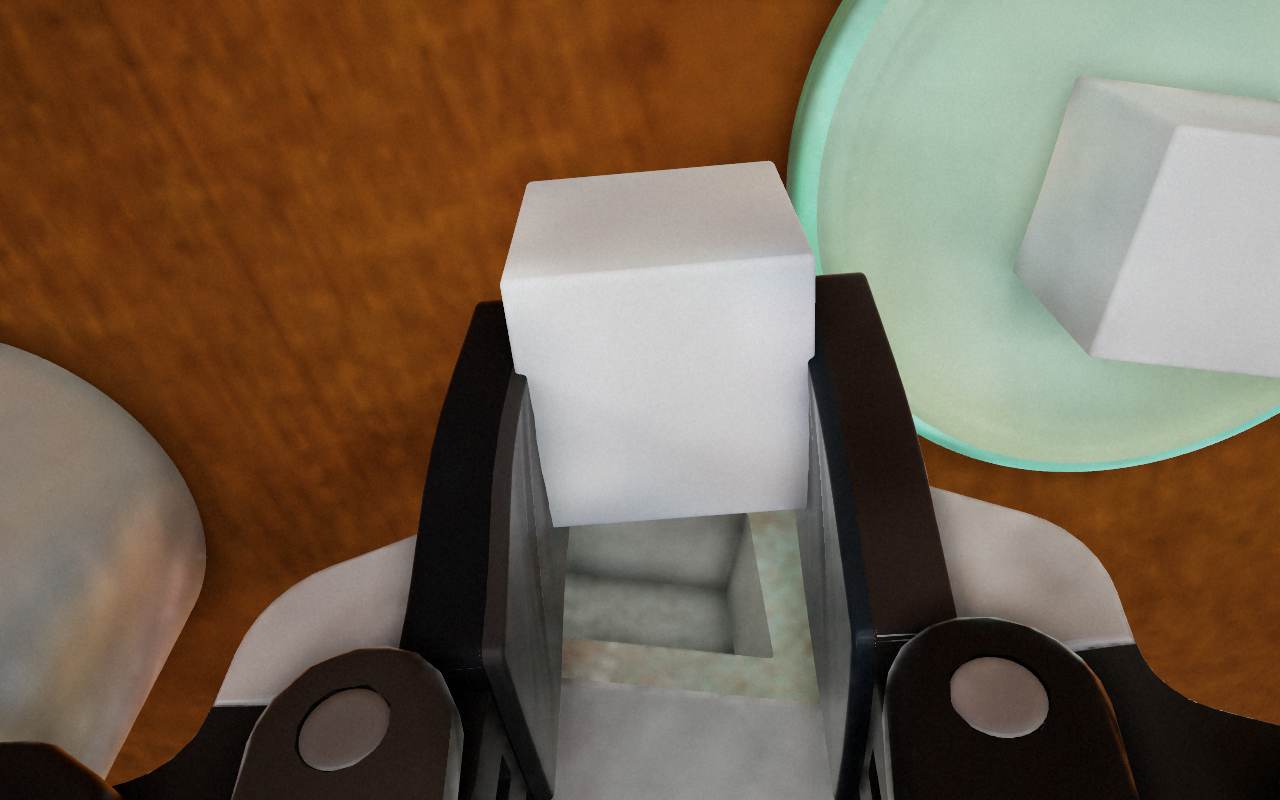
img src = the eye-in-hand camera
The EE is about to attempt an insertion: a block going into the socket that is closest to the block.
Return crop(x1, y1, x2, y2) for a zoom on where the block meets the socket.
crop(190, 40, 950, 800)
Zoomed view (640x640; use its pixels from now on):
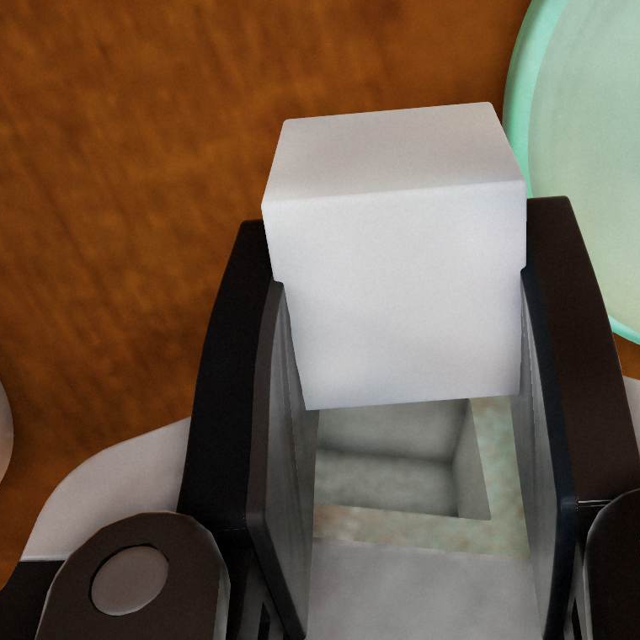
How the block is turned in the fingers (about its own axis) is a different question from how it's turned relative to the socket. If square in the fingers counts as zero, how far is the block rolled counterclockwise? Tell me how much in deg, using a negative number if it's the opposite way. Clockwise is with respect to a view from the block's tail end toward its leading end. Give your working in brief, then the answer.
Across its leading end, its midline runs from (303, 348) to (508, 332)
Square in the fingers, that would run from (304, 347) to (508, 334)
So it's rolled about 2° counterclockwise
Answer: 2
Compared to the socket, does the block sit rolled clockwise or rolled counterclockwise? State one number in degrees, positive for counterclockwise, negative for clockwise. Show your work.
Across its leading end, its midline runs from (303, 348) to (508, 332)
Matched to the socket, that would run from (303, 349) to (508, 332)
So it's rolled about 0°
Answer: 0
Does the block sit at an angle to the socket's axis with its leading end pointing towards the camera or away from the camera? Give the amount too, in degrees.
away, 2°
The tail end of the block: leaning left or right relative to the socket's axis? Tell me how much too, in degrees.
left, 14°
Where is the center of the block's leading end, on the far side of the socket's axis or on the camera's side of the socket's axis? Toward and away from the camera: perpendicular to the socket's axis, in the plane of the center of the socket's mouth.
camera's side
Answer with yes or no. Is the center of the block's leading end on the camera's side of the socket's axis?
yes
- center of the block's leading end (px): (405, 340)
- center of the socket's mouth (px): (391, 443)
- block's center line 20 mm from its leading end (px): (392, 184)
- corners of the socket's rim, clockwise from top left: (306, 378), (469, 398), (491, 521), (293, 500)
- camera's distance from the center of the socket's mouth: 11.4 cm
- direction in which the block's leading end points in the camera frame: [0.09, 0.85, 0.52]
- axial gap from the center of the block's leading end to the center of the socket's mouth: 21.8 mm
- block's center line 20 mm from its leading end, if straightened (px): (438, 185)
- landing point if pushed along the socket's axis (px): (376, 476)
